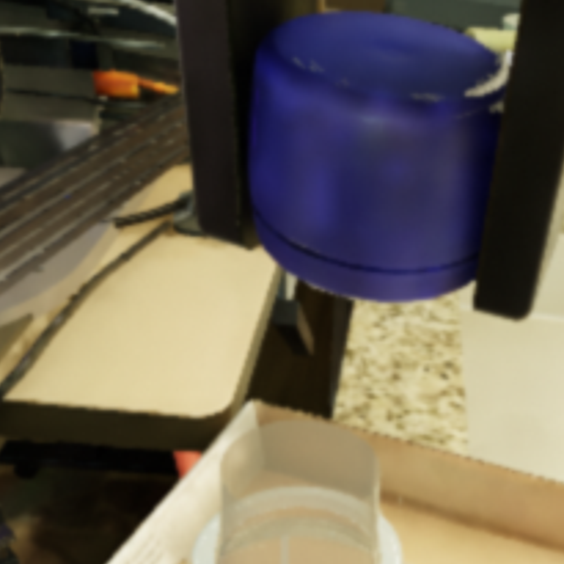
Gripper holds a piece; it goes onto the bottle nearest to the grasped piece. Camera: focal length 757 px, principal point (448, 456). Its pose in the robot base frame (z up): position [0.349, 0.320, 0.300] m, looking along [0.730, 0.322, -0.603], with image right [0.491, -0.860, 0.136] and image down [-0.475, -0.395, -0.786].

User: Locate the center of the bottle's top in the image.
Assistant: (301, 464)
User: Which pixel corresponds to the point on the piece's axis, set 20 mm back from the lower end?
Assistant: (391, 69)
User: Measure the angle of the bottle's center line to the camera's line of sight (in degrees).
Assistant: 51 deg
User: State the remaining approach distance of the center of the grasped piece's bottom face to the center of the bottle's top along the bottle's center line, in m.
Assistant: 0.0340 m
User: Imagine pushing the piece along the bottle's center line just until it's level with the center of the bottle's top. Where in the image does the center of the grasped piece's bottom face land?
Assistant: (358, 450)
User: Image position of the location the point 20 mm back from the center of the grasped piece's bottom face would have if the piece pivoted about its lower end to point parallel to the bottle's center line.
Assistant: (390, 61)
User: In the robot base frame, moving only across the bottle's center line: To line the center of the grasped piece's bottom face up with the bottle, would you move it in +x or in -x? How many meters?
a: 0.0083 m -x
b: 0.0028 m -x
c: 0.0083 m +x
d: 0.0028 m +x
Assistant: a
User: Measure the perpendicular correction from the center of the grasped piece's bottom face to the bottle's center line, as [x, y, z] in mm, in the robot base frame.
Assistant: [-8.3, 4.4, 0.0]
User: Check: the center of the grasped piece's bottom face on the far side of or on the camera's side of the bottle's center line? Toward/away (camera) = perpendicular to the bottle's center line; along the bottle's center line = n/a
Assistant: far side
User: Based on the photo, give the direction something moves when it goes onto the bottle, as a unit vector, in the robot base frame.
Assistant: [0.00, 0.00, -1.00]
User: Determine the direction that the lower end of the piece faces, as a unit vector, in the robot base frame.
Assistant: [0.12, 0.09, -0.99]
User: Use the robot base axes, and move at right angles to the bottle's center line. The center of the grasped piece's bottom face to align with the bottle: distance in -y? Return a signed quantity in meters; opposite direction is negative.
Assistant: -0.0044
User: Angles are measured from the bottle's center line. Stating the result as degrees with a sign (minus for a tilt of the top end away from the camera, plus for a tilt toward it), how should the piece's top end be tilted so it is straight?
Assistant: -9°
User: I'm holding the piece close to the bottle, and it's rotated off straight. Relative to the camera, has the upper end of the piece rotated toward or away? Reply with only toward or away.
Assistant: toward
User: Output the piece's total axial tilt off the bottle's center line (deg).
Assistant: 9 deg
